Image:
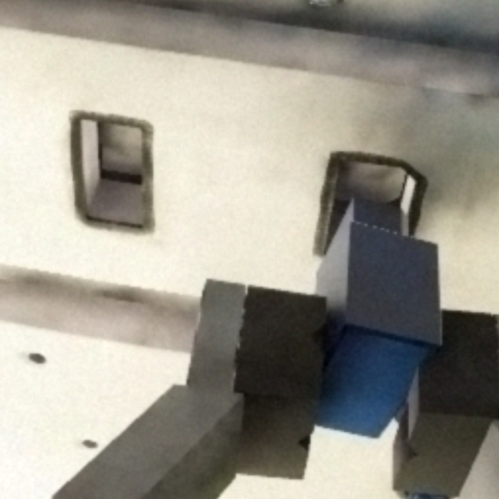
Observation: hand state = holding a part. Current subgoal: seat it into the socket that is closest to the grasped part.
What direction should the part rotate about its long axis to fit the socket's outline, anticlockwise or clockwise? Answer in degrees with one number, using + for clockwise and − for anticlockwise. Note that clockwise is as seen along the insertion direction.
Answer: -12
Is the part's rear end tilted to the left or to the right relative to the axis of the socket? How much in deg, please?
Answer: right, 1°
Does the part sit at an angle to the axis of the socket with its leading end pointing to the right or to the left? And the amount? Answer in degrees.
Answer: left, 1°
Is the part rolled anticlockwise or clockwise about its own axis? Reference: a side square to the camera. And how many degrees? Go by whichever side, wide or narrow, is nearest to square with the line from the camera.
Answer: clockwise, 18°
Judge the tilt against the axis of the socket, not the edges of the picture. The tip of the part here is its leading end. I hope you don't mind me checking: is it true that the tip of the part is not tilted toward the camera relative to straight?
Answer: Yes
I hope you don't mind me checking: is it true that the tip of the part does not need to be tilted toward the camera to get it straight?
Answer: No
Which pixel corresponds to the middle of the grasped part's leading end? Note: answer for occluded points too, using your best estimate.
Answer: (362, 243)
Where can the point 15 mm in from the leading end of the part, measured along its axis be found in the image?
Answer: (359, 327)
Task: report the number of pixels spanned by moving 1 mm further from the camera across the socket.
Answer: 4.8
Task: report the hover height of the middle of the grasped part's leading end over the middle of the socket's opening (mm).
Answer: 6.0 mm
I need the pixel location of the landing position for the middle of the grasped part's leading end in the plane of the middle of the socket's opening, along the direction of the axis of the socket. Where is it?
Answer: (365, 211)
